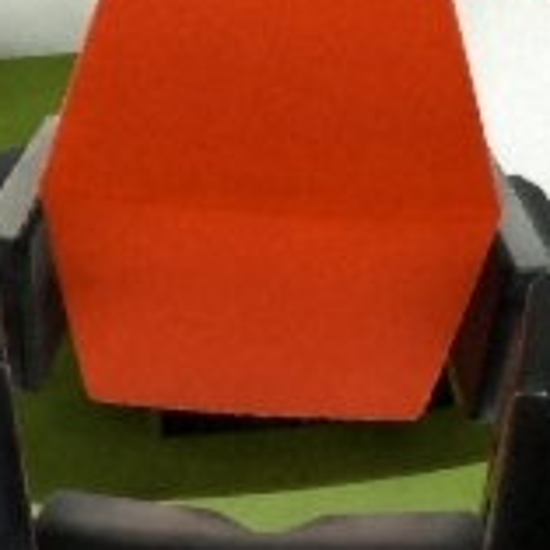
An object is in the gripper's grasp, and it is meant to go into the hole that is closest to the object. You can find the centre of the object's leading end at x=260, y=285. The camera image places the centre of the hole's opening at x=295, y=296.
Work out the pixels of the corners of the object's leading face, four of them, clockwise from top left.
x=131, y=165, x=399, y=182, x=422, y=423, x=85, y=404
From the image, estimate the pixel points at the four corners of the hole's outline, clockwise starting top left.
x=149, y=201, x=410, y=175, x=475, y=401, x=148, y=439
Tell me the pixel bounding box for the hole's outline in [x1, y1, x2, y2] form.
[148, 175, 475, 439]
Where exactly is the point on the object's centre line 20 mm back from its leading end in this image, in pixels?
x=266, y=207
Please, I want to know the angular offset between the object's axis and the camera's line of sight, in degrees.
35.2
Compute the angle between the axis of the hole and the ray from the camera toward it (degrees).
35.5
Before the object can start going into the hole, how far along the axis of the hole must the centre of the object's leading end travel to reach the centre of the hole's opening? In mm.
7.5 mm
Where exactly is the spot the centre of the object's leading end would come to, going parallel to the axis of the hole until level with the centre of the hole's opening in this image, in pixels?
x=263, y=310
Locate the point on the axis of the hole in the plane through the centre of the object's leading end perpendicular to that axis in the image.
x=294, y=270
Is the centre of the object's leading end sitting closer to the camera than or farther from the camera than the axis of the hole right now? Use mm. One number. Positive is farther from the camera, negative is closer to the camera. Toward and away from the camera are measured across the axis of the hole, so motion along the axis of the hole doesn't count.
-2.6
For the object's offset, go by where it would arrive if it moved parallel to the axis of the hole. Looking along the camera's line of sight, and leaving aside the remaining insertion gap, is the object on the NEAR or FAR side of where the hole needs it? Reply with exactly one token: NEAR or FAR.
NEAR
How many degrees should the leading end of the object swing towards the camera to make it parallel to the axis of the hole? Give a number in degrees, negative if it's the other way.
1.4
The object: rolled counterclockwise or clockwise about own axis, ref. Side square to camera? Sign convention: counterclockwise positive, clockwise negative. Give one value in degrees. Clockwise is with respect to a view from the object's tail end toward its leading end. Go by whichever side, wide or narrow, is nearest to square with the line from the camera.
1.3
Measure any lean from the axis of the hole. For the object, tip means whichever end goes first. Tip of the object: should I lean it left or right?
Right.
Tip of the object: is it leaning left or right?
Left.
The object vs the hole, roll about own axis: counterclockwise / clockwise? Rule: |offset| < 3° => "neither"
Clockwise
